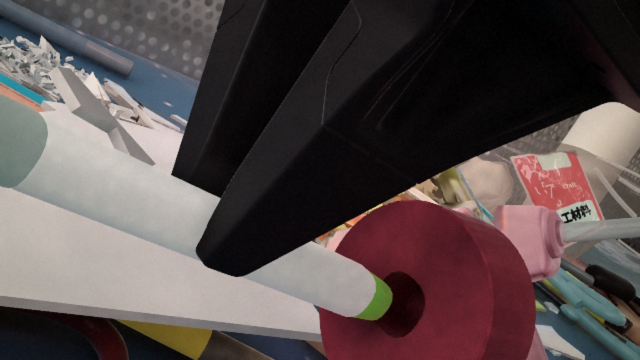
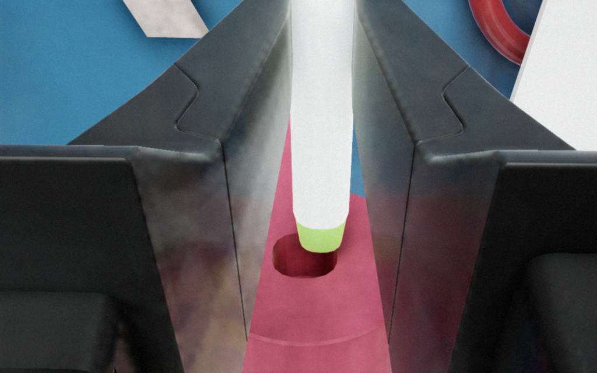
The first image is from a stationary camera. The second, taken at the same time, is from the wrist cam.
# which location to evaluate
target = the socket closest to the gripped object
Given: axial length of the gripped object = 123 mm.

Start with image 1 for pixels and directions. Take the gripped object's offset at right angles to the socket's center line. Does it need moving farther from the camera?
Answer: No.

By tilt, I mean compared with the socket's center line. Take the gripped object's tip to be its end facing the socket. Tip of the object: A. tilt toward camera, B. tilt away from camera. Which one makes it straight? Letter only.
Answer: A

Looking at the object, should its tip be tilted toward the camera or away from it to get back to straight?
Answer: toward

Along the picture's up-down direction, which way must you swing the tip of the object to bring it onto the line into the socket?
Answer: Upward

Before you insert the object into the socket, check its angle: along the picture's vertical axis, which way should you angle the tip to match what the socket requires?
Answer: Up

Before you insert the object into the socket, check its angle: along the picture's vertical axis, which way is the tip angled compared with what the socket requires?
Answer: Down
